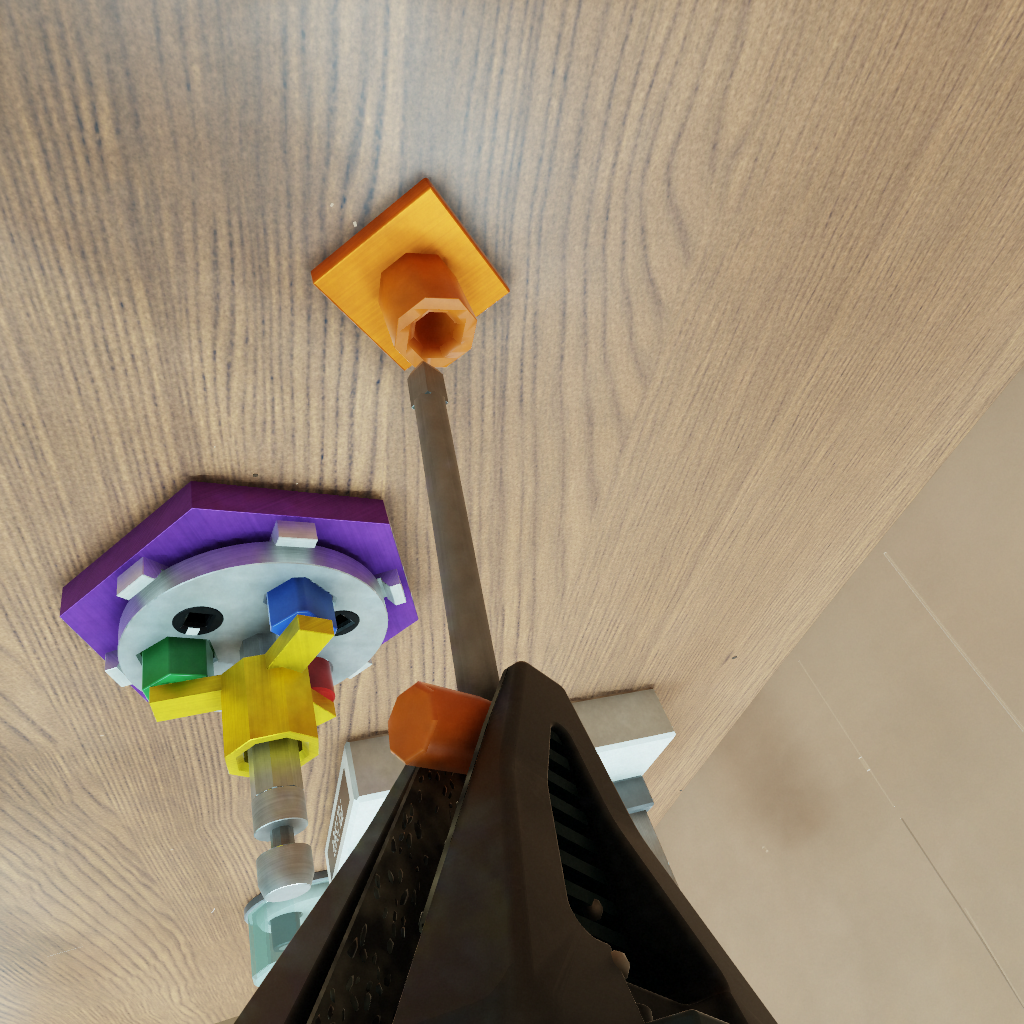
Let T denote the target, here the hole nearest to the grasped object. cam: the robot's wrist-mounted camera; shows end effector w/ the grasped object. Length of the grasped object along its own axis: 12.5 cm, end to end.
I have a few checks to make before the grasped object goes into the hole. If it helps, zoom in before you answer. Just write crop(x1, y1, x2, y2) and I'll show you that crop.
crop(320, 290, 470, 440)
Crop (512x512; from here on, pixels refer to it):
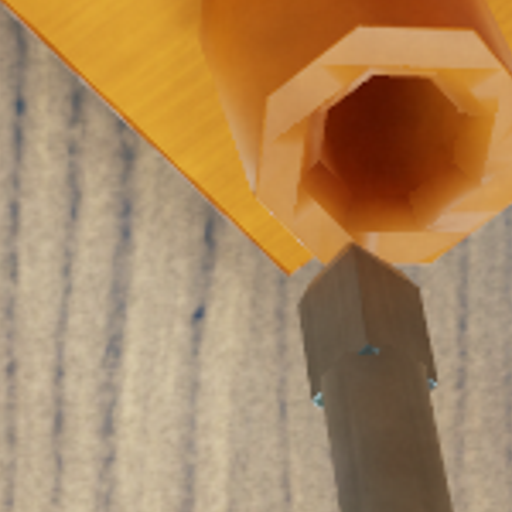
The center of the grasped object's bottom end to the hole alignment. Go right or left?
right
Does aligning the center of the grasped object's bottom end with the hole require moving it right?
yes
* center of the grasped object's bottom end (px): [355, 277]
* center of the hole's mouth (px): [396, 151]
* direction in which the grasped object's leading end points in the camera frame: [-0.19, -0.75, 0.63]
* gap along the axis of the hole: 1.6 cm
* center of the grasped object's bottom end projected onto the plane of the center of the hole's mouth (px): [316, 176]
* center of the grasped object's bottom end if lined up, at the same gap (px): [438, 250]
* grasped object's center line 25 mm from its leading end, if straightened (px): [423, 456]
